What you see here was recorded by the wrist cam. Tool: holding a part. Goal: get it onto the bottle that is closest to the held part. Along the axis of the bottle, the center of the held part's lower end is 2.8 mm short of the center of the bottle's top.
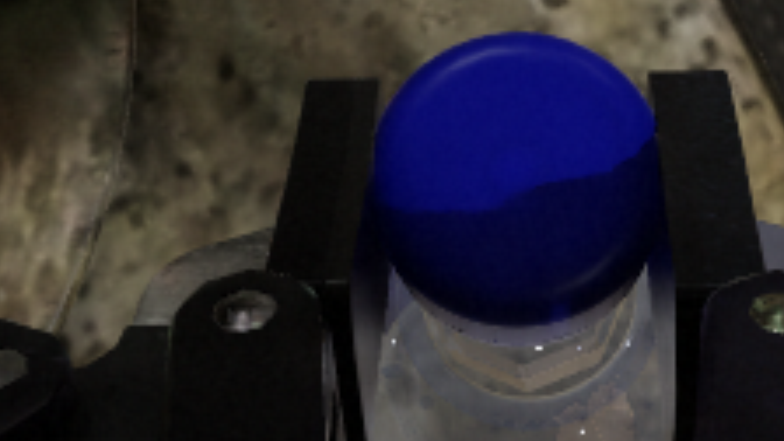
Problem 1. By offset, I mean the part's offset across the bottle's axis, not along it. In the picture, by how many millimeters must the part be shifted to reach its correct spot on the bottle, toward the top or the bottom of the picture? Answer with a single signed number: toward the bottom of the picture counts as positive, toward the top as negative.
+5.7 mm
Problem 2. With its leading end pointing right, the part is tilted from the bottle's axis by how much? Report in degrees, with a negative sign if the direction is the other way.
-1
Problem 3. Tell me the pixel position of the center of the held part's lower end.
(518, 212)
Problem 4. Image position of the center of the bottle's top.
(523, 269)
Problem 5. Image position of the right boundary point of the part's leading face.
(655, 211)
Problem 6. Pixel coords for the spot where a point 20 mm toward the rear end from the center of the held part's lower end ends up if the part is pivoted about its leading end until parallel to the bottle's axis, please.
(511, 170)
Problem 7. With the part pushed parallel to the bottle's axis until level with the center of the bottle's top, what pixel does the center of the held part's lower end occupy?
(519, 218)
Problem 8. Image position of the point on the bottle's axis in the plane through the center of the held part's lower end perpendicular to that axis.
(522, 264)
